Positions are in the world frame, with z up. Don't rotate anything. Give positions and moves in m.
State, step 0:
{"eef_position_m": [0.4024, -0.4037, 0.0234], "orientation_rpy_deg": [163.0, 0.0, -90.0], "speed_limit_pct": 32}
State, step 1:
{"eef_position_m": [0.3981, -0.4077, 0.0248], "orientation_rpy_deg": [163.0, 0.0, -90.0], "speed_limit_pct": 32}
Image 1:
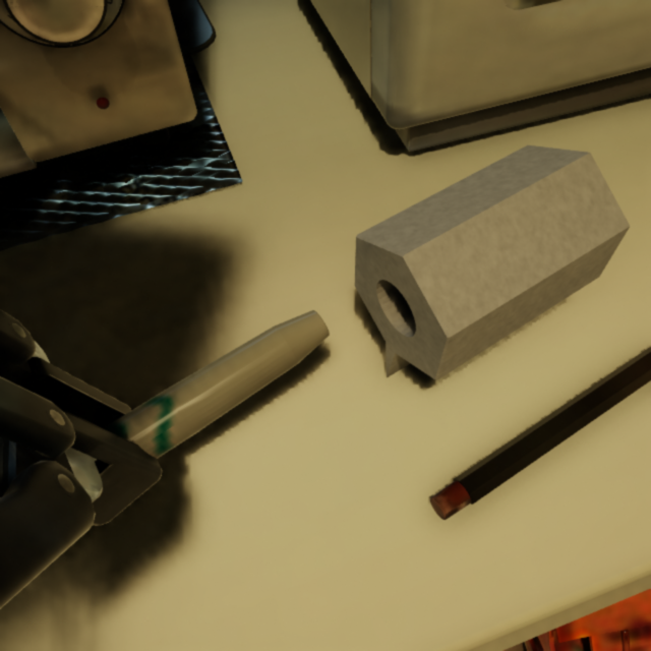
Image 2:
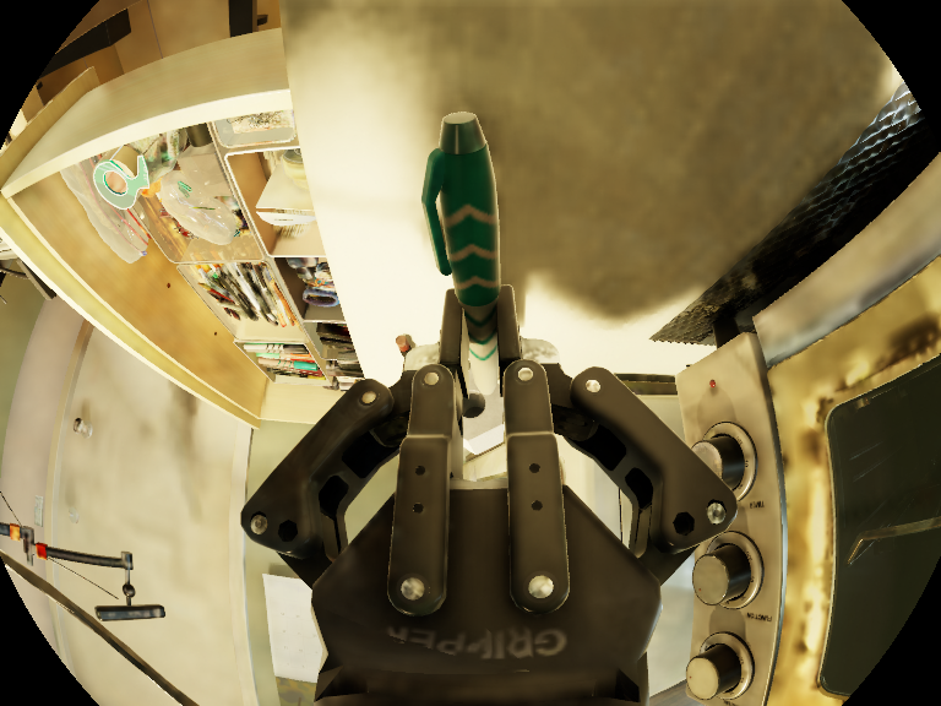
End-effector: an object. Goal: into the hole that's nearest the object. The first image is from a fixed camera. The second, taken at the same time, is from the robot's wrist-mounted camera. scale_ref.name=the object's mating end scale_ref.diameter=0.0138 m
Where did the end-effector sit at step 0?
[0.4024, -0.4037, 0.0234]
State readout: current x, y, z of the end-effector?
[0.3981, -0.4077, 0.0248]
